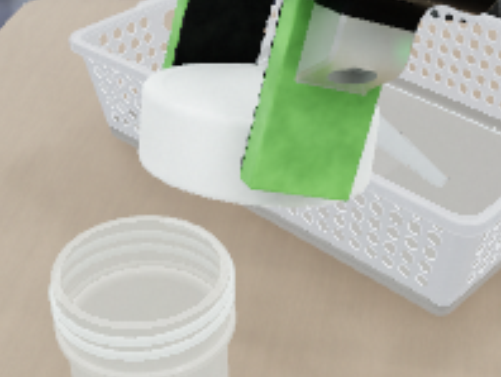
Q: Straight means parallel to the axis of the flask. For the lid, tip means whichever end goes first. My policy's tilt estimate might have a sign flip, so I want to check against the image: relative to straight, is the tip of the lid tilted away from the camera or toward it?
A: The tip is tilted toward the camera.

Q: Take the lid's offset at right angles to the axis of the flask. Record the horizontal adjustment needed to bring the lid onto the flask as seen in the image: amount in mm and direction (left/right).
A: 28.8 mm left

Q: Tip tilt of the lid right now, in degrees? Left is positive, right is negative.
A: +7°
